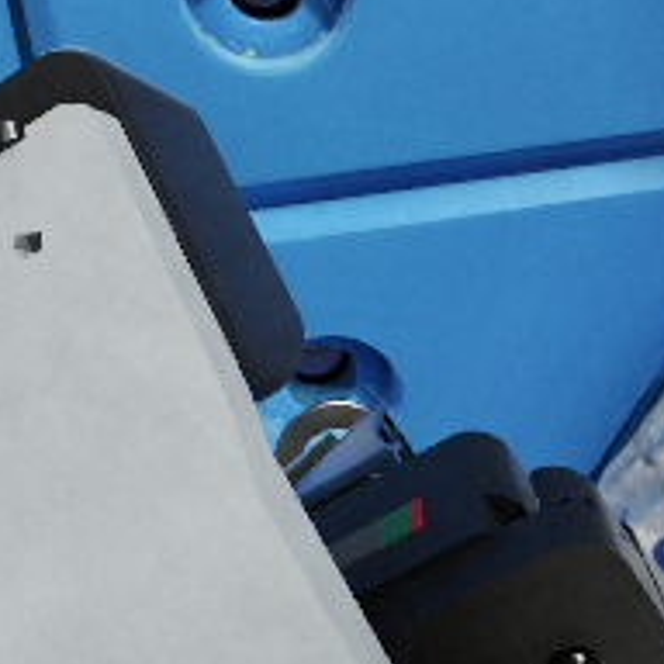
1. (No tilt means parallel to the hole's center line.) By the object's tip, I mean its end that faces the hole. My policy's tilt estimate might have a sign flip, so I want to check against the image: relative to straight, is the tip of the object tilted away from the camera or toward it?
The tip is tilted away from the camera.

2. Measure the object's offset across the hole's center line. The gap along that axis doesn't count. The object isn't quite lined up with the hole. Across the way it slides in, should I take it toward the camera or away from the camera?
toward
